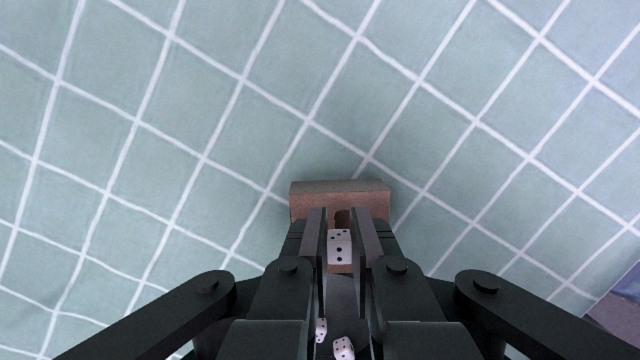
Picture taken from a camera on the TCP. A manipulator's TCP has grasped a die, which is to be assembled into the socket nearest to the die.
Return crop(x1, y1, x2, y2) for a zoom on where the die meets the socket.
crop(270, 160, 390, 280)
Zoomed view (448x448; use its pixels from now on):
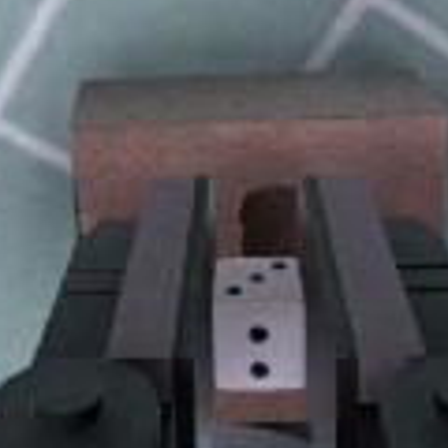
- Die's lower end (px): (257, 295)
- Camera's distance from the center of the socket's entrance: 13.7 cm
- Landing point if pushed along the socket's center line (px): (244, 223)
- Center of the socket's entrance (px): (304, 243)
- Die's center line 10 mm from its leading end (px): (258, 344)
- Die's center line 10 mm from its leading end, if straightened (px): (266, 342)

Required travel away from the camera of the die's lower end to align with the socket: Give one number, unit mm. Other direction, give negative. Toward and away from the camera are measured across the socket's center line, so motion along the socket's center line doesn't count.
5.0

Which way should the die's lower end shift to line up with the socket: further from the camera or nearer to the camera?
Further

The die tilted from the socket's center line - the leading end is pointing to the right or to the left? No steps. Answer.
Right
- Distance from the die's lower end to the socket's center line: 8.9 mm
